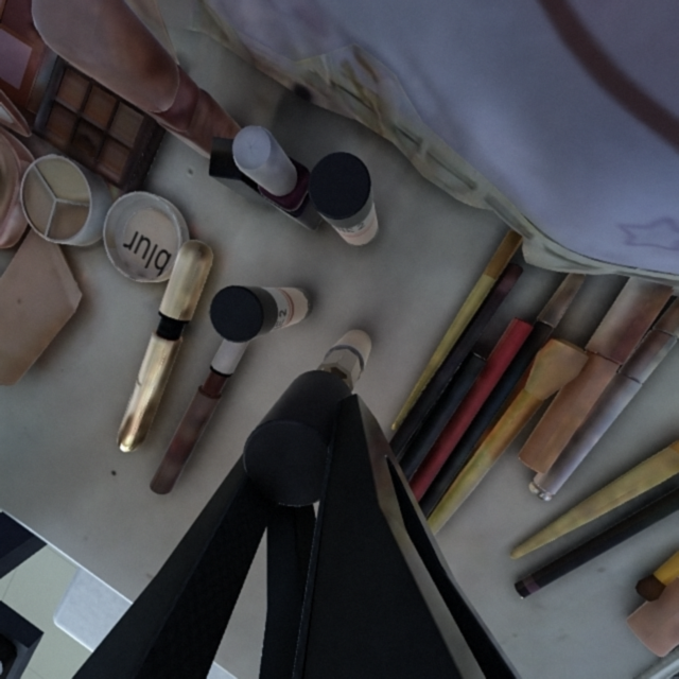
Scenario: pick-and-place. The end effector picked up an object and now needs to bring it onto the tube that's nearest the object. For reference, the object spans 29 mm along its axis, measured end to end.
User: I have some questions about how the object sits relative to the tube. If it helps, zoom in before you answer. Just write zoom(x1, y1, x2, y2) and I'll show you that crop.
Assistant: zoom(260, 310, 430, 480)
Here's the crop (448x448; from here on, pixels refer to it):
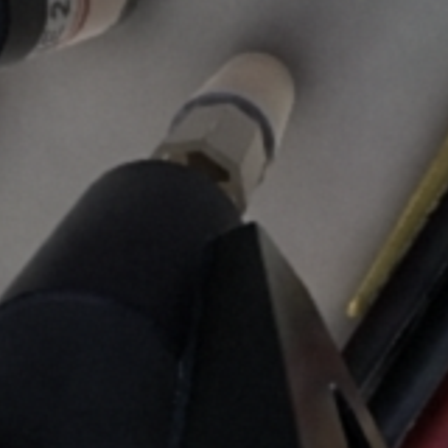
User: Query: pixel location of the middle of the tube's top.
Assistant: (189, 194)
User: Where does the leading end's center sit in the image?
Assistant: (159, 242)
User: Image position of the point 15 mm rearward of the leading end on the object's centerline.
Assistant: (124, 314)
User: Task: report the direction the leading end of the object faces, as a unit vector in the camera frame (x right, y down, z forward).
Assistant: [0.15, -0.23, 0.96]
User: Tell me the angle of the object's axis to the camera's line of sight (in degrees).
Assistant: 26.7
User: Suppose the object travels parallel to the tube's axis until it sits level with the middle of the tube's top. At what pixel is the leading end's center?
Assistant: (189, 195)
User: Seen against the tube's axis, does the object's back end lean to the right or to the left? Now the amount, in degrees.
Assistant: 0.5° right
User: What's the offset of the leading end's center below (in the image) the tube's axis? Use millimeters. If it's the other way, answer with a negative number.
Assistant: +0.1
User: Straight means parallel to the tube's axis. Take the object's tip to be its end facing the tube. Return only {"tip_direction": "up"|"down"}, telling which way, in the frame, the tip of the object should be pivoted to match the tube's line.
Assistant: {"tip_direction": "down"}
